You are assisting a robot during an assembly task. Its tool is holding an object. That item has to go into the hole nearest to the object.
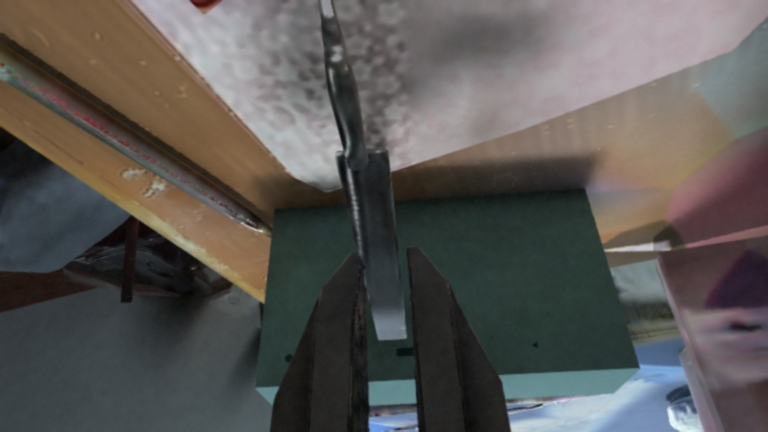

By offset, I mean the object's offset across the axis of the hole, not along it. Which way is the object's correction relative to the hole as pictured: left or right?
Right
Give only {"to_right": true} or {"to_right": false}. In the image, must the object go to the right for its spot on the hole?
{"to_right": true}
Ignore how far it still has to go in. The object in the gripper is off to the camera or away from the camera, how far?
Away from the camera, 2.0 mm.
